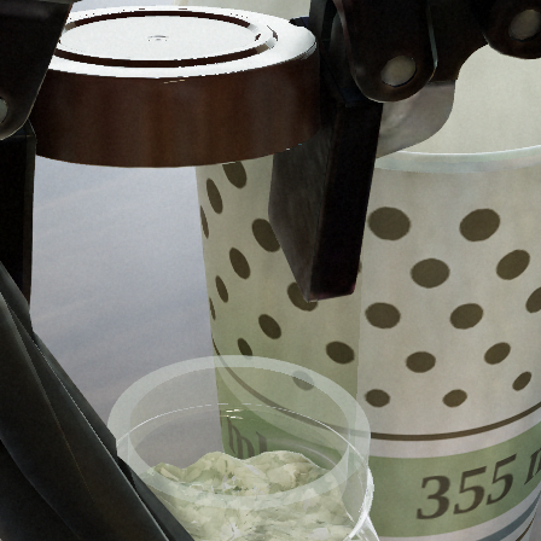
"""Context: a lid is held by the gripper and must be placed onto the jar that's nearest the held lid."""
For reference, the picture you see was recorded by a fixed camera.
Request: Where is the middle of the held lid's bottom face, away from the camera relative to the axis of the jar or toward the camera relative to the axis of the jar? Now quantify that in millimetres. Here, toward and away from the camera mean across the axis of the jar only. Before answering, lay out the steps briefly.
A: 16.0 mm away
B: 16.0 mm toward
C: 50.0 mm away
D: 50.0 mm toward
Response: Lower end at (161, 125), jar at (239, 429)
Gap along the axis ≈ 40.7 mm
Pushed straight on, it lands at (155, 363)
Its miss has a component of 63.3 px away from the camera
Scale that way ≈ 3.95 px/mm
Offset = 63.3 / 3.95 = 16.0 mm
=> A
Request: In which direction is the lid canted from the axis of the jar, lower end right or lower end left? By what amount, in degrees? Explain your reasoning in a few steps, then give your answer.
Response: Lower end at (161, 125)
10 mm back along its center line: (158, 55)
If it were straight, that would be at (162, 62)
The difference has a component of 4.5 px left
At about 7.3 px/mm, that's 4.5 / 7.3 = 0.6 mm
Its top leans asin(0.6 / 10) = 3° that way, so its lower end points right
=> Right, 3°
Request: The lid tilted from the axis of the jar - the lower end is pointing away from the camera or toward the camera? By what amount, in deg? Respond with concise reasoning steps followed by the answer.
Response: If it were straight, the lid would be seen about 60° from end-on
It's seen about 75° from end-on
Its top leans 75 - 60 = 15° away from the camera, so its lower end points toward the camera
=> Toward, 15°
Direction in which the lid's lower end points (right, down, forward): [-0.02, 0.93, 0.37]
